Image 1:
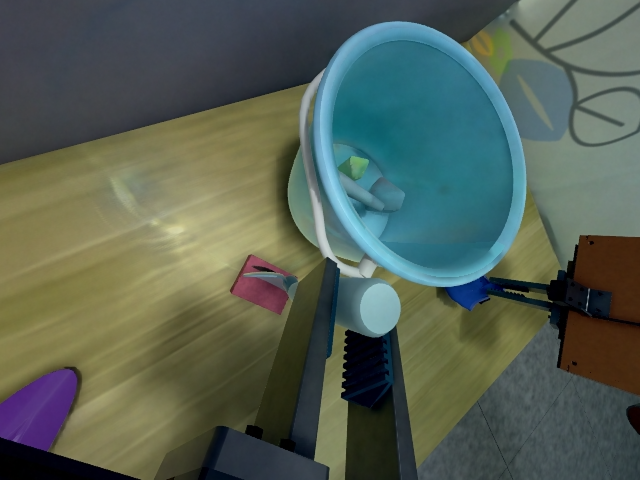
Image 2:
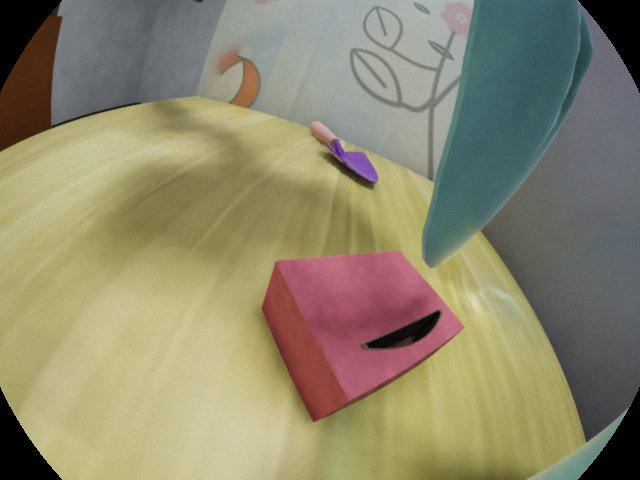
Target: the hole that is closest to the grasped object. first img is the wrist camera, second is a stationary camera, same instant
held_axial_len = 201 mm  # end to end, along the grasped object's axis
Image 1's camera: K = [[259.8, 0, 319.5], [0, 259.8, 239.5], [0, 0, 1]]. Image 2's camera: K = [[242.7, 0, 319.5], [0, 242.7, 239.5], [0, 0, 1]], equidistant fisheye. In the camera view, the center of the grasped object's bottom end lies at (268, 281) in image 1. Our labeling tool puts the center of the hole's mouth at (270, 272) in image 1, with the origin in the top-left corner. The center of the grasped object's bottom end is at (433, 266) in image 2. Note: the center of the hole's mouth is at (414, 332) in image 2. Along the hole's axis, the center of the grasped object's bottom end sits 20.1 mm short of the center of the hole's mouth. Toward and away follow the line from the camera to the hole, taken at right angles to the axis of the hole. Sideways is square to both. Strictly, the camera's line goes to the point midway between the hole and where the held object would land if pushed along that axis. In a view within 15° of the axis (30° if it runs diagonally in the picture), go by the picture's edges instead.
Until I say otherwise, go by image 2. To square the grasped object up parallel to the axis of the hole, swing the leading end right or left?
right

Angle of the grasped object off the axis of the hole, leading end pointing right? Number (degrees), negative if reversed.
-4

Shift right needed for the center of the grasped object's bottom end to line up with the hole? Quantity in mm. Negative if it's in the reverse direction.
9.7

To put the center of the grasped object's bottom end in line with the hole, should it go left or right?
right

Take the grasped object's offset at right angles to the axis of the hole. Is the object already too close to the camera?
No

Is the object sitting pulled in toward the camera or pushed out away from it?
Pushed out away from the camera, 3.8 mm.
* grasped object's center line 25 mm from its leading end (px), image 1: (274, 282)
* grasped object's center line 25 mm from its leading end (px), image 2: (485, 200)
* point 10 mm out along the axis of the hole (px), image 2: (433, 313)
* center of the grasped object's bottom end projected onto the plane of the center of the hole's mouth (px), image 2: (399, 307)
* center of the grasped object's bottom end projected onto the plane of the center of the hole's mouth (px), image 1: (265, 280)

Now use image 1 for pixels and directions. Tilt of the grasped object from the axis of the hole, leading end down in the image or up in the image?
down

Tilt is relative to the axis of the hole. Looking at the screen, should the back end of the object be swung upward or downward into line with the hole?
downward
